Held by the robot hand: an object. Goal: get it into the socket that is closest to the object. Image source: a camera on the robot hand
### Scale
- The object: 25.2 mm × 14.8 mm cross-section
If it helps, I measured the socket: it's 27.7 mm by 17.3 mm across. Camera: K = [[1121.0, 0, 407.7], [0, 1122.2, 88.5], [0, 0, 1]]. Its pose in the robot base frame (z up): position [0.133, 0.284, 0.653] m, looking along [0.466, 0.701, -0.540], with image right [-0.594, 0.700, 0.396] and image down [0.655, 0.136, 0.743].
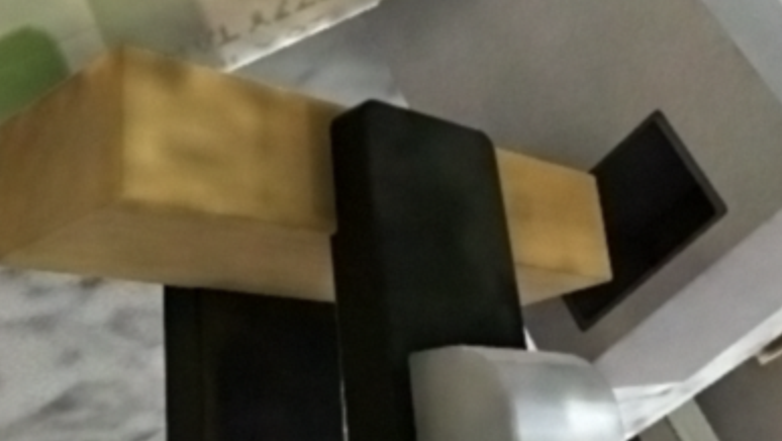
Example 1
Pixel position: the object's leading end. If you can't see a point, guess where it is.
(532,249)
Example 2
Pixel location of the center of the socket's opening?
(619,222)
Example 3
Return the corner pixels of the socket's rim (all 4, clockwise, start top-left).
(533,230), (654,118), (718,212), (586,323)
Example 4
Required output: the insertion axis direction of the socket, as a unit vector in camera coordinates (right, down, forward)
[0.70, 0.14, 0.70]
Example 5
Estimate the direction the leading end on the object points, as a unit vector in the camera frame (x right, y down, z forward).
[0.70, 0.21, 0.68]
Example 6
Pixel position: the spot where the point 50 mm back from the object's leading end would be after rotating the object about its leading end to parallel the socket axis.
(248,233)
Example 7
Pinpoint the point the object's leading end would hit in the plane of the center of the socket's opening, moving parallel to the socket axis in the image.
(601,253)
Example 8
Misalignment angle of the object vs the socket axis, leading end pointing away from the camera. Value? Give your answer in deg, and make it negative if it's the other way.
0
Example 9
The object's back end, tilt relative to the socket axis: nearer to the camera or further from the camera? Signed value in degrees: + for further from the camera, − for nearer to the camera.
0
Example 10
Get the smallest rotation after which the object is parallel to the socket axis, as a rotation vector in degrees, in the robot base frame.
[-4, 0, 3]
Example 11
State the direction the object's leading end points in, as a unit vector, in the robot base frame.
[0.04, 1.00, 0.07]
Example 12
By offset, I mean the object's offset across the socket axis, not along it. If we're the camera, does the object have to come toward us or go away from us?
toward us
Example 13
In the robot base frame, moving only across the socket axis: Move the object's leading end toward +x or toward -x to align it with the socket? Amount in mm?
-x, 5.4 mm
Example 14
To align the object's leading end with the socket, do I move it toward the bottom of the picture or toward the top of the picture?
up
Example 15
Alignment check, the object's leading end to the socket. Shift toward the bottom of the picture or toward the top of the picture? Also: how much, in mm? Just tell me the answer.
up, 4.9 mm
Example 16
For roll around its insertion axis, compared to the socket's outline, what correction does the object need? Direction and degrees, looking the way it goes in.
Counterclockwise 21°
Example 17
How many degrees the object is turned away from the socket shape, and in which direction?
21° clockwise
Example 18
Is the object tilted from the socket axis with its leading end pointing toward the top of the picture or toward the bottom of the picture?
down
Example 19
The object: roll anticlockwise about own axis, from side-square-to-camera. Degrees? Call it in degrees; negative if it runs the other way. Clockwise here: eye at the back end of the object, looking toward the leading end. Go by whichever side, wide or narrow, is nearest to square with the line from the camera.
+23
